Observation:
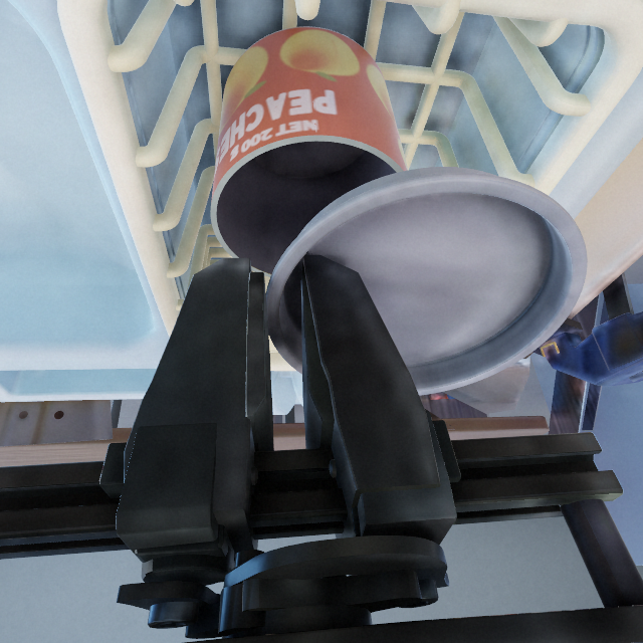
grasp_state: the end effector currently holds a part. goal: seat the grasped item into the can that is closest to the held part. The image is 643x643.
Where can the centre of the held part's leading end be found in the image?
(413, 287)
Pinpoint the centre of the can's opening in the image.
(314, 222)
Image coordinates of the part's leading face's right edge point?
(549, 267)
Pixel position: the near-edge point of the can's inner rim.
(294, 142)
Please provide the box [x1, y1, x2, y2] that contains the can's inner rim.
[216, 140, 409, 280]
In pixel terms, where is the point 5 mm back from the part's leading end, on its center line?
(417, 303)
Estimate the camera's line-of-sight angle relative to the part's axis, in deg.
47.0°
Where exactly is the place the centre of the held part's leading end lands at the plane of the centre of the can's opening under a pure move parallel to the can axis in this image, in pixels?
(386, 160)
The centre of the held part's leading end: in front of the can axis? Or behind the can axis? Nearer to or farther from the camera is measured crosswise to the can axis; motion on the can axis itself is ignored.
in front
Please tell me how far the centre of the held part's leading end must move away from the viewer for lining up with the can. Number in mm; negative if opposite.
19
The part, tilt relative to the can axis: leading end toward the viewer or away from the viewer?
away
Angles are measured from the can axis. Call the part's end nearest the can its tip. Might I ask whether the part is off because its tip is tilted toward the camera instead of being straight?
No
